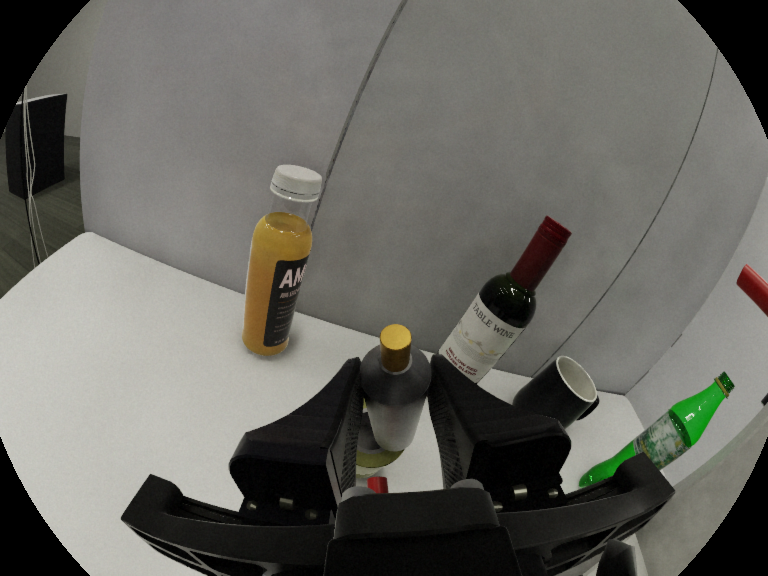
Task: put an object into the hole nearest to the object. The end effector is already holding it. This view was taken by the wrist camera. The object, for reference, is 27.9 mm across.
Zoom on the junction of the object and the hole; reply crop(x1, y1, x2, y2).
crop(300, 320, 520, 540)
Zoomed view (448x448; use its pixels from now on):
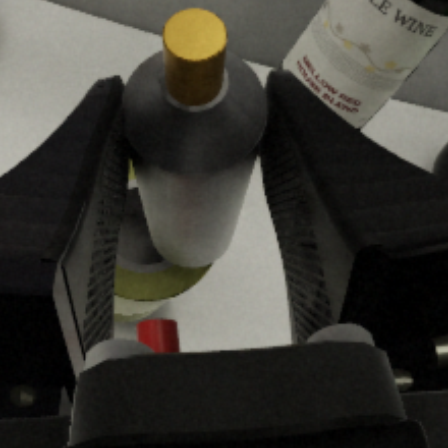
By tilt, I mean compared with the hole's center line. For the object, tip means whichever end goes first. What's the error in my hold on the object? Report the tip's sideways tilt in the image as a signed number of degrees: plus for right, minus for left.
12°
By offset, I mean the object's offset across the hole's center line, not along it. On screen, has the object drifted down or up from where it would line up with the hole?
Down
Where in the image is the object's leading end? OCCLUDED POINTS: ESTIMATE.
(192, 229)
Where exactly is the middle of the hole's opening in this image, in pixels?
(144, 225)
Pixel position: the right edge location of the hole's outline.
(185, 227)
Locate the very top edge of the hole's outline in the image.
(145, 186)
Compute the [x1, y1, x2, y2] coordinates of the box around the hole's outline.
[103, 186, 185, 264]
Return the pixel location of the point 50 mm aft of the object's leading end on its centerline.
(192, 185)
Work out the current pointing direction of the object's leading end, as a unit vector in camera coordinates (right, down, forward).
[0.03, 0.68, 0.73]
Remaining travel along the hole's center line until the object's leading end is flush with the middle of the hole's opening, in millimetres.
Can't tell exactly at this size: probably 3 to 24 mm. A closer look would settle it.
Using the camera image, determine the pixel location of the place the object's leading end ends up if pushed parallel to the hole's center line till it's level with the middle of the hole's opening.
(188, 232)
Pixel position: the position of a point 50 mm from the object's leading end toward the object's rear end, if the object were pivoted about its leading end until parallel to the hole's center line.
(232, 186)
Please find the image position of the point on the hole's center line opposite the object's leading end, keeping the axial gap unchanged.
(147, 221)
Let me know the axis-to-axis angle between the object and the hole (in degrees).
12°
